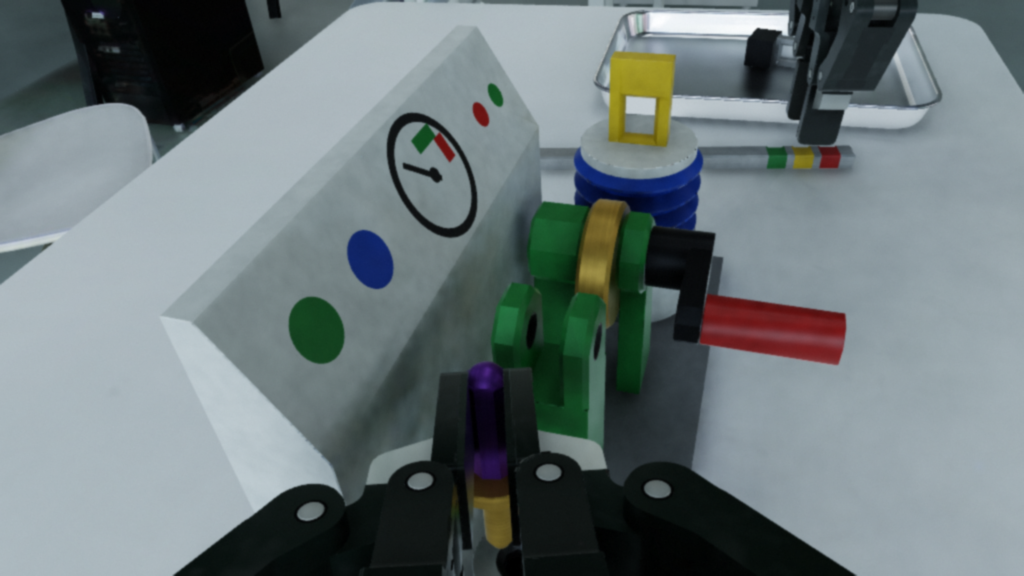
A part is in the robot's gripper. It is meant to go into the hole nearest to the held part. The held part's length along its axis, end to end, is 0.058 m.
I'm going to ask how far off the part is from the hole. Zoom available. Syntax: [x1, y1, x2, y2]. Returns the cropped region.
[450, 436, 590, 576]
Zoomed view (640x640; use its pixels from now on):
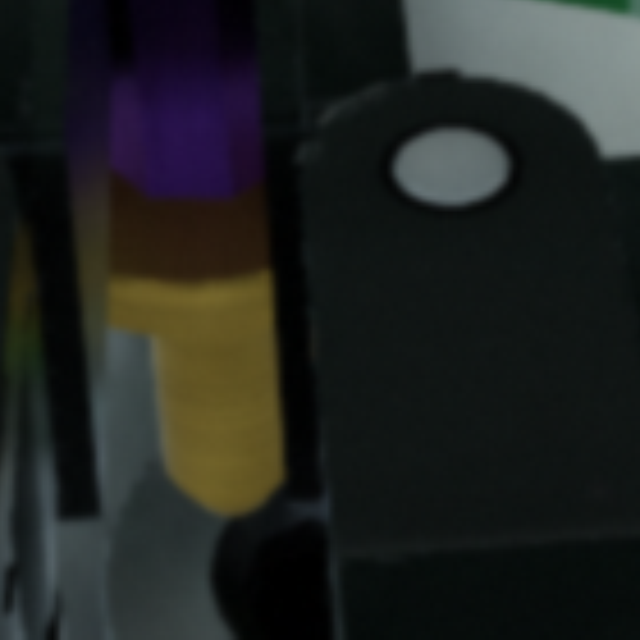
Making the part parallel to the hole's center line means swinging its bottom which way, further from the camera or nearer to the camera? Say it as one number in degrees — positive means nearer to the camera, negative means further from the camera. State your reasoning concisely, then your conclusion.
If it were straight, the part would be seen about 32° from end-on
It's seen about 42° from end-on
Its rear end leans 42 - 32 = 10° further from the camera, so its bottom points nearer to the camera
Answer: -10
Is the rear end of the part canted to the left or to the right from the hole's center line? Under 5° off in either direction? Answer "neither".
neither
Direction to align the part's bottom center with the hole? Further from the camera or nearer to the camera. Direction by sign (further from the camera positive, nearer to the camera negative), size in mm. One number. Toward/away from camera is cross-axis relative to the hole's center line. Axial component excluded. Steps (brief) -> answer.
Bottom at [233, 485], hole at [314, 570]
Gap along the axis ≈ 7.7 mm
Pushed straight in, it lands at [242, 555]
Its miss has a component of 24.1 px further from the camera
Scale that way ≈ 15.04 px/mm
Offset = 24.1 / 15.04 = 1.6 mm
Answer: -1.6
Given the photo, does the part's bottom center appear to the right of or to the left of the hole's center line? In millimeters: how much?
Left, 4.2 mm
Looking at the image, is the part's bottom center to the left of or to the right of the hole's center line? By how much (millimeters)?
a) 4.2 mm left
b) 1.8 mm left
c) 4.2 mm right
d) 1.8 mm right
a
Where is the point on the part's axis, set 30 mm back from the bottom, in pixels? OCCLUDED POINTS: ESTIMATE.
[198, 100]
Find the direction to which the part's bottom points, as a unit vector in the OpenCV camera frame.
[0.06, 0.88, 0.48]
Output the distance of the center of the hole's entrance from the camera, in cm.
21.5 cm
